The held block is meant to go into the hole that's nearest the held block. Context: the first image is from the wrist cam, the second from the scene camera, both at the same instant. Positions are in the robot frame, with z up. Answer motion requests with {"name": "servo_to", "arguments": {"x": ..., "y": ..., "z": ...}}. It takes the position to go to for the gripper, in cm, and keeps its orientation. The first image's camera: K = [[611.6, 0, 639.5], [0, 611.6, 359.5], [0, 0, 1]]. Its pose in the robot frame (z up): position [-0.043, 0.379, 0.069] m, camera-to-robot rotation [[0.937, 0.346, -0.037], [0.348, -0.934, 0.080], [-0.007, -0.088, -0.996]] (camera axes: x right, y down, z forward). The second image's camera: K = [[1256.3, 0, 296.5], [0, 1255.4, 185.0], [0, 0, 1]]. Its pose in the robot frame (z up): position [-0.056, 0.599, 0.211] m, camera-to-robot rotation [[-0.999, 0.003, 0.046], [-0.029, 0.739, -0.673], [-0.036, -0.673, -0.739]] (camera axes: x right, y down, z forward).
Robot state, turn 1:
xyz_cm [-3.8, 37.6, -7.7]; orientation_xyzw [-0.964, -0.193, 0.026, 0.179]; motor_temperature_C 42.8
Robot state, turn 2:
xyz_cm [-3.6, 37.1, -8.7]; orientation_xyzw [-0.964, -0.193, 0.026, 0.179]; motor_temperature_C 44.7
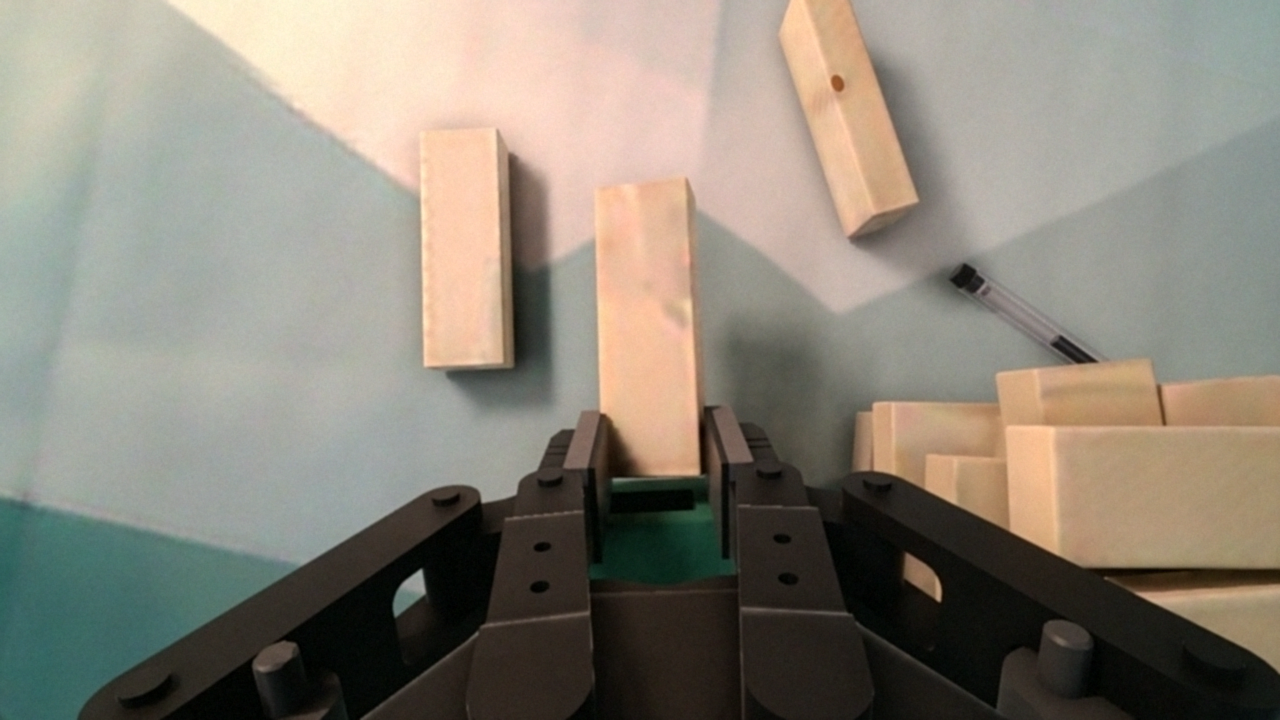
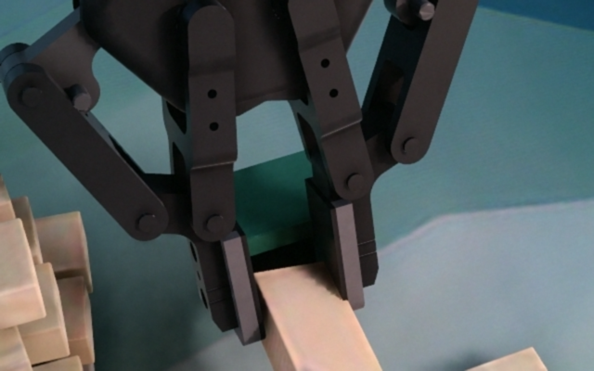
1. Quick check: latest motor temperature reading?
44.7 C

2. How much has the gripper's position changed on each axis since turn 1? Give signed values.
[0.2, -0.5, -1.0]

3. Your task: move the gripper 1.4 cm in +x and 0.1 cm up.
{"name": "servo_to", "arguments": {"x": -2.2, "y": 37.1, "z": -8.6}}

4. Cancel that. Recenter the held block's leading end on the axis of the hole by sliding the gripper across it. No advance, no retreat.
{"name": "servo_to", "arguments": {"x": -3.9, "y": 37.0, "z": -8.7}}
